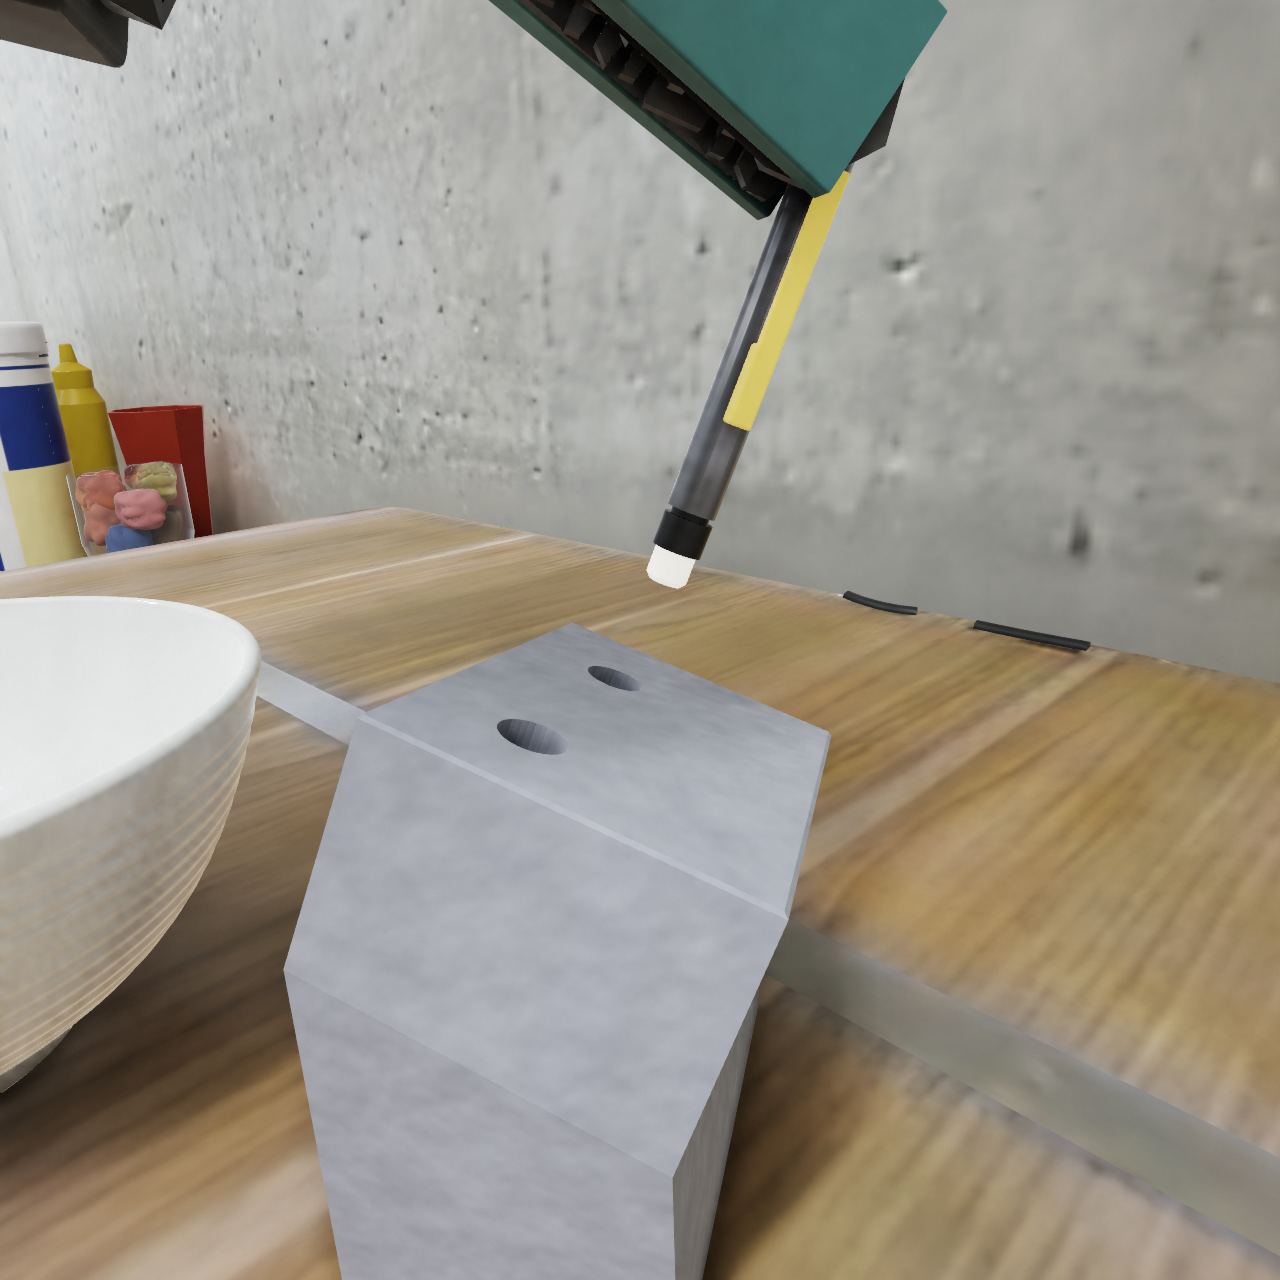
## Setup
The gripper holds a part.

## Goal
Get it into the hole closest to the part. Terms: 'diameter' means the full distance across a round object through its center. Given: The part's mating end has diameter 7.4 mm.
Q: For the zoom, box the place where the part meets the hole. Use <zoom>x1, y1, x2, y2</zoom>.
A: <zoom>390, 440, 770, 820</zoom>
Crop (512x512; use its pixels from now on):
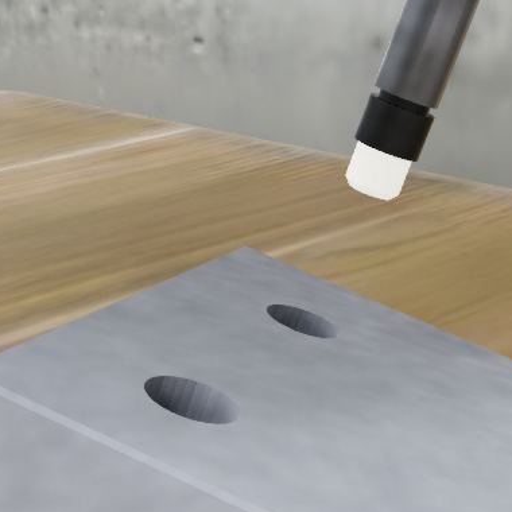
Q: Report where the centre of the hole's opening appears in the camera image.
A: (303, 321)
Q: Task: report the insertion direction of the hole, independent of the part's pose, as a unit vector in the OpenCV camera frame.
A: [-0.34, 0.91, 0.25]
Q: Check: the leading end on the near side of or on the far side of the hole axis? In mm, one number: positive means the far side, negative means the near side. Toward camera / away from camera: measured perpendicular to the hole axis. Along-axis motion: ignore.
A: -5.7
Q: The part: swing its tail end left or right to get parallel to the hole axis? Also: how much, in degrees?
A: left, 1°
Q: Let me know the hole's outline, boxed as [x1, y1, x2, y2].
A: [266, 304, 339, 338]
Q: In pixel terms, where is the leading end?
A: (369, 191)
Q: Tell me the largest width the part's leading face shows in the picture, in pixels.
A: 57 px
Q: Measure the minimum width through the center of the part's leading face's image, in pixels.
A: 9 px
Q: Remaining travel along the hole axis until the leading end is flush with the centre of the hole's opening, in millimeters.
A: 18.2 mm
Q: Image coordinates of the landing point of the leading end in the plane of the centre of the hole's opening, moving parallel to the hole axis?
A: (314, 340)
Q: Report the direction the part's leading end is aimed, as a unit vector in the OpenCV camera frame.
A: [-0.35, 0.91, 0.23]
